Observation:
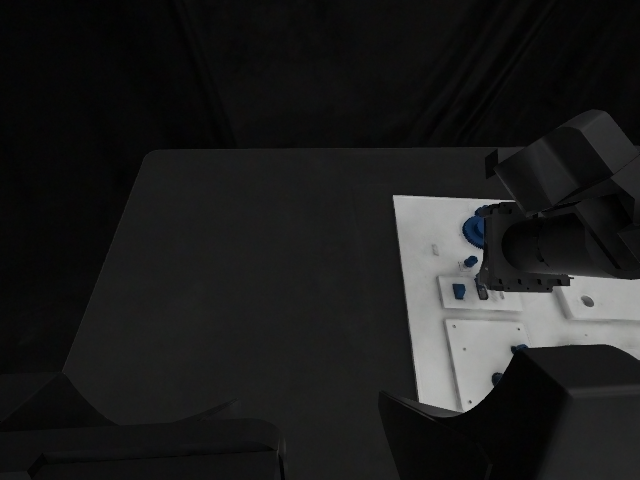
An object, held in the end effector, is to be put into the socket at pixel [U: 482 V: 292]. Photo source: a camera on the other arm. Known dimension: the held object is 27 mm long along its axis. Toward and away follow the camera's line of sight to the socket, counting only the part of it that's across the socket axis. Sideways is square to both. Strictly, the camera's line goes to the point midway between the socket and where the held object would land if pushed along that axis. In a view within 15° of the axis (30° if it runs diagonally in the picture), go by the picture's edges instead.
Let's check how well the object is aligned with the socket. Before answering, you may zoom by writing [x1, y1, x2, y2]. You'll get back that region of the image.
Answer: [450, 250, 550, 350]
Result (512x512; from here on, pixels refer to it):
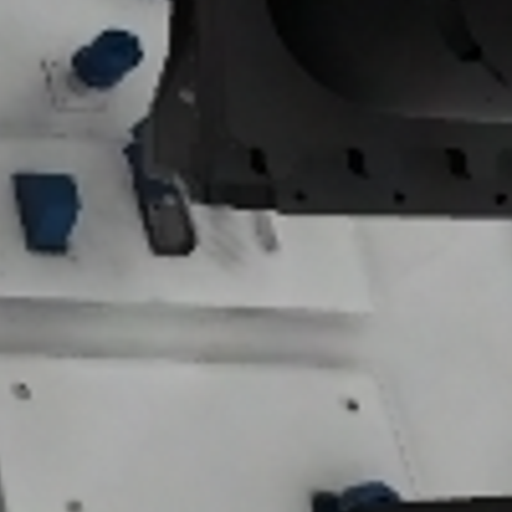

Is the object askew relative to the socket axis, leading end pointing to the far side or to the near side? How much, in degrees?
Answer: Unclear from this view: somewhere between 20° to the near side and 13° to the far side. I'd look again from closer, or from another side.

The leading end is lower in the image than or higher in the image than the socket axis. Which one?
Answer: Higher

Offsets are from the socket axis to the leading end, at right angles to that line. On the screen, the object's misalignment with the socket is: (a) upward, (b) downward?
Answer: (a) upward

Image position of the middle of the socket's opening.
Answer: (166, 217)

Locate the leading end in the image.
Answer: (146, 173)

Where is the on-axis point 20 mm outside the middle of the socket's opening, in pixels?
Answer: (206, 194)

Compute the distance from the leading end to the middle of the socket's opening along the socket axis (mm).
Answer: 2.8

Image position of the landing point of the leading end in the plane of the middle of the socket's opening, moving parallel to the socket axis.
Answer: (141, 177)
